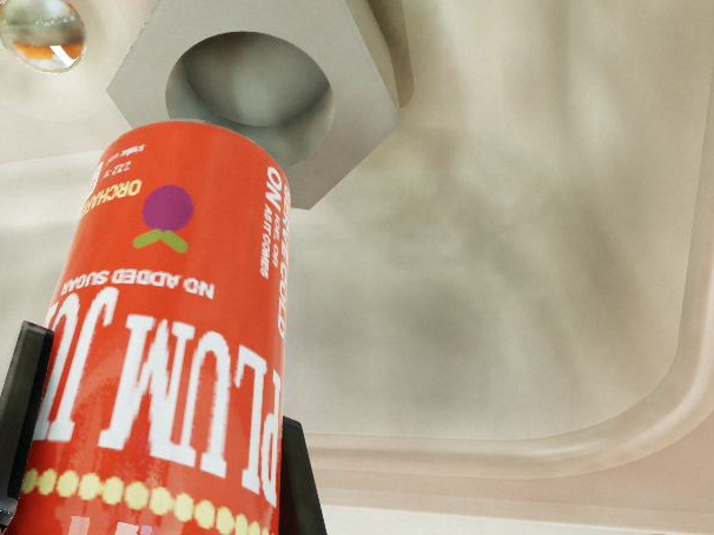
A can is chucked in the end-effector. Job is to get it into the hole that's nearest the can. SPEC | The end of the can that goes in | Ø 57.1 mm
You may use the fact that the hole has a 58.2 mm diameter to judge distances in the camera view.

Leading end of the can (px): [195, 172]
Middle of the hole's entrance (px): [247, 106]
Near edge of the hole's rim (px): [266, 33]
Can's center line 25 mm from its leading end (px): [181, 245]
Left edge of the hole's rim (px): [166, 86]
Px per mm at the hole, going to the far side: 2.4
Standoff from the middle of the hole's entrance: 35 mm
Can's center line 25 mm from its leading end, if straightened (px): [177, 233]
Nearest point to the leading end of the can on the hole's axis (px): [233, 172]
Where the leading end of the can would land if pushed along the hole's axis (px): [213, 107]

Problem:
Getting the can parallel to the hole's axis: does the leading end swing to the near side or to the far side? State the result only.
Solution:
Far side

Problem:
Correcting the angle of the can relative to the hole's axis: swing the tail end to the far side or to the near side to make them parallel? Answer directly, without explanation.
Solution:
Near side

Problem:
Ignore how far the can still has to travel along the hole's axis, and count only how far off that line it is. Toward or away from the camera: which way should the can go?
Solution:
Toward the camera

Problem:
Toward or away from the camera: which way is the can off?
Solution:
Away from the camera

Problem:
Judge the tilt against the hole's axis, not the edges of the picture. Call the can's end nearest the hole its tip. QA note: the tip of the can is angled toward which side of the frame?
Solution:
Left

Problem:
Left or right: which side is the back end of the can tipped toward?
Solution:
Right
